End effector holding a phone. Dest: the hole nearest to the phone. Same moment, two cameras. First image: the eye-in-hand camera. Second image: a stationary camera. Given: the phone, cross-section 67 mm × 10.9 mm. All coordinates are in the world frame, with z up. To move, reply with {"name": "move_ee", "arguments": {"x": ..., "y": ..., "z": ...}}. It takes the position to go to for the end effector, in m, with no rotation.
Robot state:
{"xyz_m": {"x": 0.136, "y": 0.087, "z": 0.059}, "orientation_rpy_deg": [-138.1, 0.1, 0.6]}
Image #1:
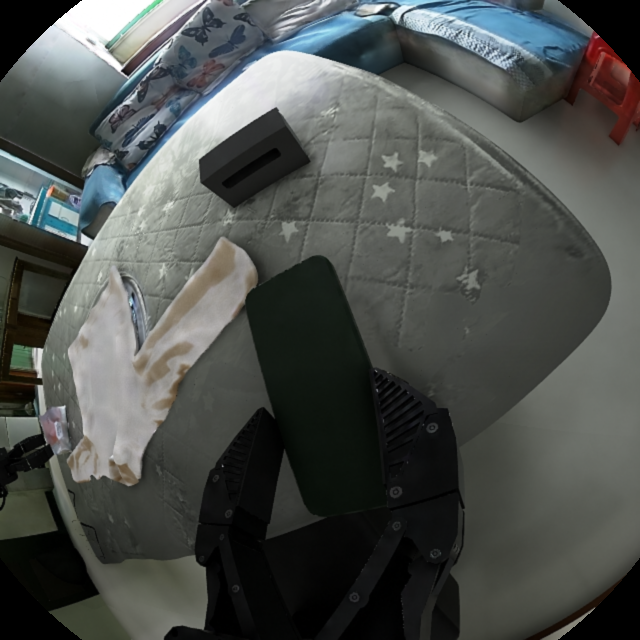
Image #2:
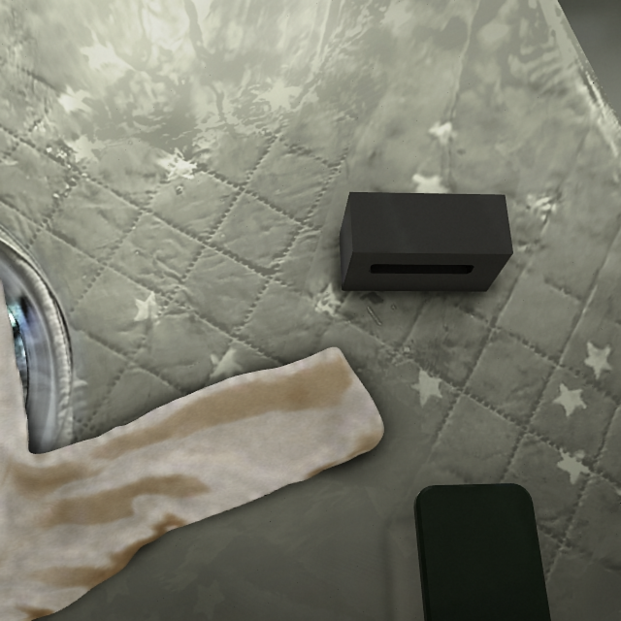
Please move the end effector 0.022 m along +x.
{"name": "move_ee", "arguments": {"x": 0.158, "y": 0.087, "z": 0.059}}
